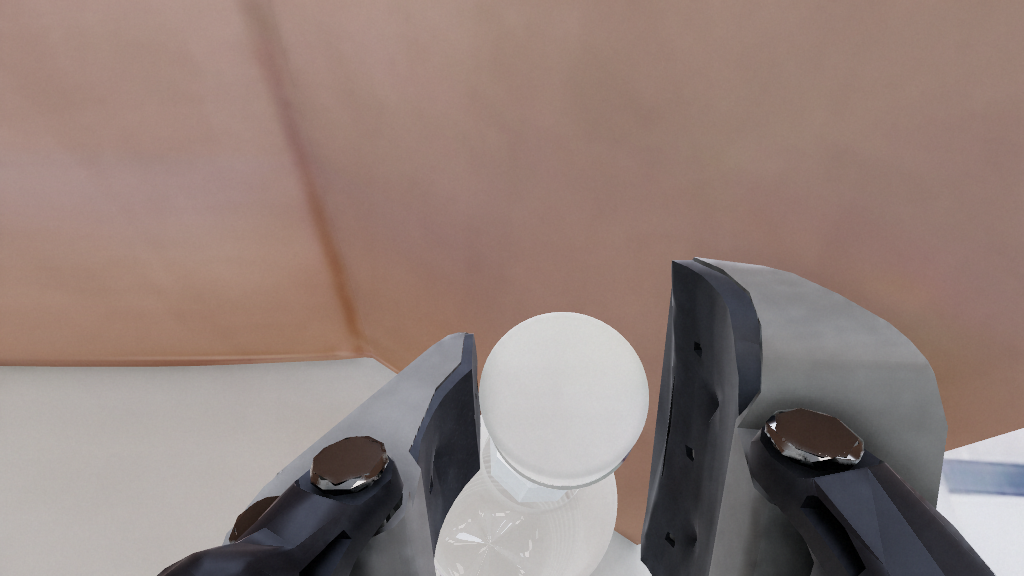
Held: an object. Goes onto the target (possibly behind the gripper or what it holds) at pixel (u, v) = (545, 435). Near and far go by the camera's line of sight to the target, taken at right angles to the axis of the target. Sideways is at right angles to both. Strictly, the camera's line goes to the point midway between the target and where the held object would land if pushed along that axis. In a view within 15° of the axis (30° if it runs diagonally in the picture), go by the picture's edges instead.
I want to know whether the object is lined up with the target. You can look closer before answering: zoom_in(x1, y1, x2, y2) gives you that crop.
zoom_in(460, 260, 740, 540)
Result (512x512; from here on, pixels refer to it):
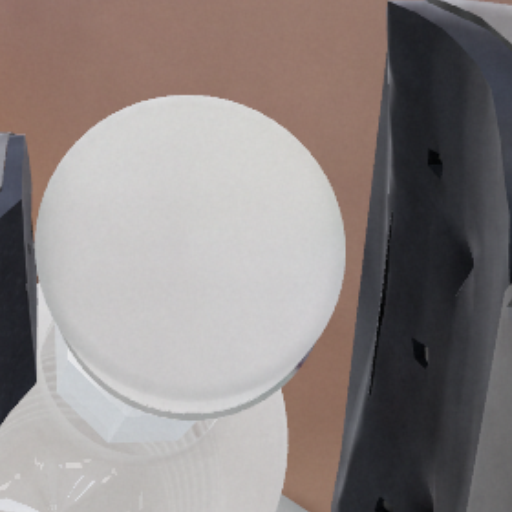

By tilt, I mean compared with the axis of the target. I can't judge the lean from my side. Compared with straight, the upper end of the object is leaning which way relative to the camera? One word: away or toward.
toward

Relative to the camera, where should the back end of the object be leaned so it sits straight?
Away from the camera

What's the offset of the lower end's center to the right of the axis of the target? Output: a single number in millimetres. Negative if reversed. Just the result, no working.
0
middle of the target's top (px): (157, 321)
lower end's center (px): (187, 273)
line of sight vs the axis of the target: 19.4 degrees
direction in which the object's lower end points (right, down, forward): [0.09, 0.41, 0.91]
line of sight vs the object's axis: 10.9 degrees
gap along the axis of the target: 19 mm
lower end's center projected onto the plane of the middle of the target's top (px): (158, 321)
